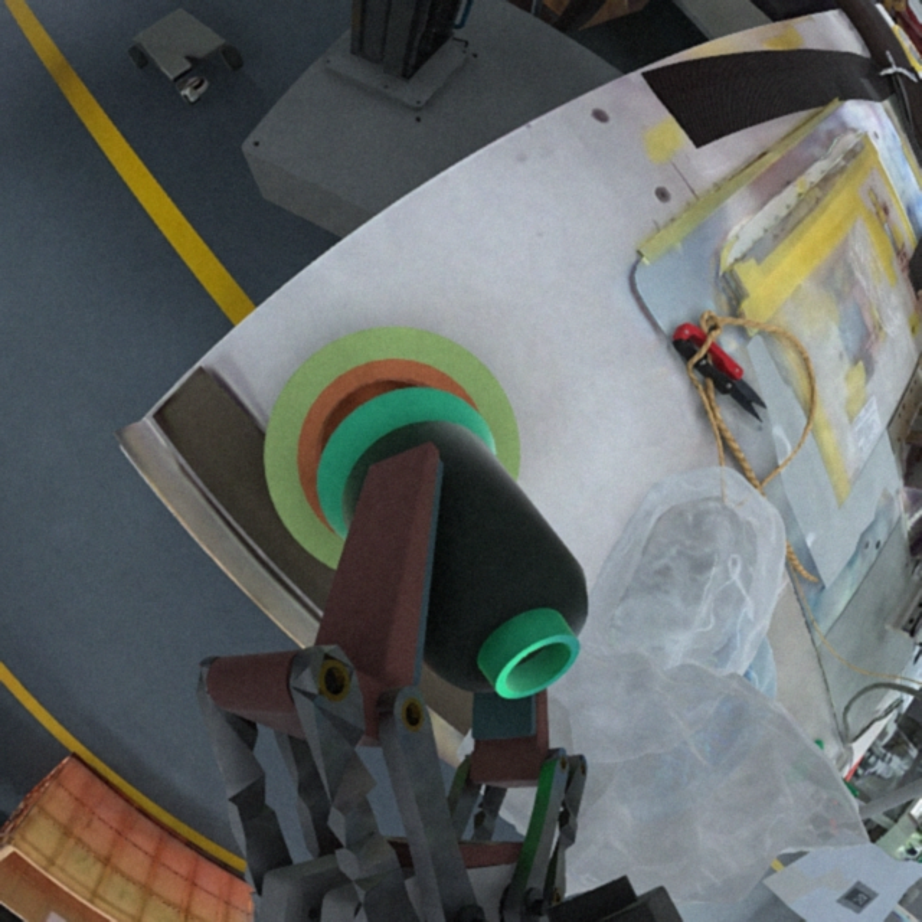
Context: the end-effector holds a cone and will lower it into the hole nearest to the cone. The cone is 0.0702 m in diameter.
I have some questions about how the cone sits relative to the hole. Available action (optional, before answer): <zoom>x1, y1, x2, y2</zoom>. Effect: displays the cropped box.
<zoom>90, 250, 610, 770</zoom>
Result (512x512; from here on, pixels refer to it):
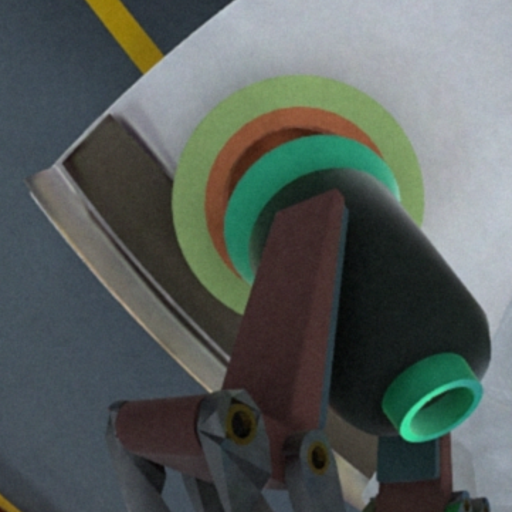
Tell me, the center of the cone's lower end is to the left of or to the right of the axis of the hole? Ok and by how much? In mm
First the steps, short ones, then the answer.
Leading end at (314,223), hole at (300,205)
Gap along the axis ≈ 31.7 mm
Pushed straight in, it lands at (307,211)
Its miss has a component of 6.7 px to the right
Scale that way ≈ 2.23 px/mm
Offset = 6.7 / 2.23 = 3.0 mm
So: right, 3.0 mm
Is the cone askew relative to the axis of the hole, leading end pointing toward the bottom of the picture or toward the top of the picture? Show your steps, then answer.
Leading end at (314,223)
50 mm back along its center line: (363,305)
If it were straight, that would be at (333,251)
The difference has a component of 59.4 px toward the bottom of the picture
At about 3.37 px/mm, that's 59.4 / 3.37 = 17.6 mm
Its back end leans asin(17.6 / 50) = 21° that way, so its leading end points toward the top of the picture
So: up
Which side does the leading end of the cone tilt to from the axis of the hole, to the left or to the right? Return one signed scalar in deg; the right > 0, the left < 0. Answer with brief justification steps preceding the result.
Leading end at (314,223)
50 mm back along its center line: (363,305)
If it were straight, that would be at (333,251)
The difference has a component of 32.7 px to the right
At about 3.46 px/mm, that's 32.7 / 3.46 = 9.5 mm
Its back end leans asin(9.5 / 50) = 11° that way, so its leading end points to the left
So: -11
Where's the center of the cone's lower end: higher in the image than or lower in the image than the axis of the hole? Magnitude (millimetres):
lower, 3.0 mm
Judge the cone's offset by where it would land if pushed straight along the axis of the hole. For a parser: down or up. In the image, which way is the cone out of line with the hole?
down
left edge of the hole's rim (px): (220,207)
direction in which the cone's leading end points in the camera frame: [-0.38, -0.46, 0.80]
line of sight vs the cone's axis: 34 degrees
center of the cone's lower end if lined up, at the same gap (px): (306,215)
